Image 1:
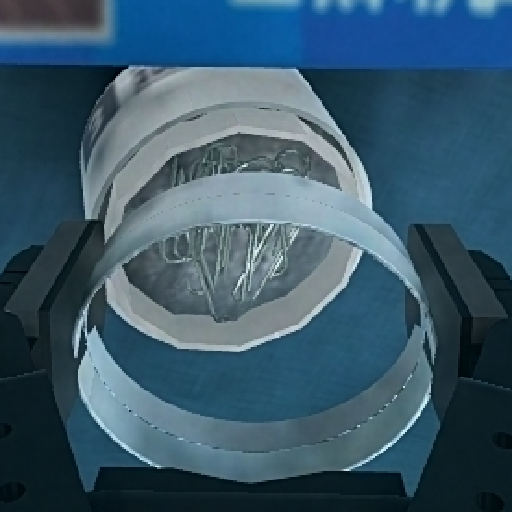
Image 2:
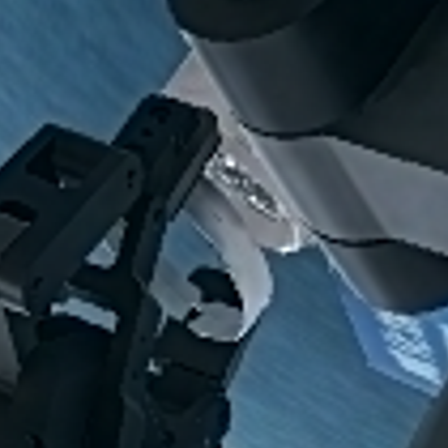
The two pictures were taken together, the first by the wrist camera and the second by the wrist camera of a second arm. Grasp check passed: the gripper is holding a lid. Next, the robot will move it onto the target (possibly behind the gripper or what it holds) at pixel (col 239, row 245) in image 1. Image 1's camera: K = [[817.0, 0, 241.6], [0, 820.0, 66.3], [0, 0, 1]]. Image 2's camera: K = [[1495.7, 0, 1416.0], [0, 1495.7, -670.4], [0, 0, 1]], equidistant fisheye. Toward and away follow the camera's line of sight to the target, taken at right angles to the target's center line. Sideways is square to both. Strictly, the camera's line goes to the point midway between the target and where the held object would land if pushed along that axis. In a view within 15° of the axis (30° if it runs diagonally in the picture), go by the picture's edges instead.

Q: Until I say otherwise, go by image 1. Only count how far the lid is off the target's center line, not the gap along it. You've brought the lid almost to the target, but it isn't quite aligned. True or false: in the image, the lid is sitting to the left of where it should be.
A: True
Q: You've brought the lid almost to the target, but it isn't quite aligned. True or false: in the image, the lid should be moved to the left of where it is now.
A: False
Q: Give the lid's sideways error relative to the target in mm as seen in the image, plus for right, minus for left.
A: -1.4 mm
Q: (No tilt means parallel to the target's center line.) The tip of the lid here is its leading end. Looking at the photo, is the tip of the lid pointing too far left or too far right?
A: It's pointing too far right.
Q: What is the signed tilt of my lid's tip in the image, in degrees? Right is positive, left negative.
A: 14°
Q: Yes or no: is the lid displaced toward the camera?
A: No
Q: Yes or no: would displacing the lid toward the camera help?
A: Yes
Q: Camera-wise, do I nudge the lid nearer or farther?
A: nearer
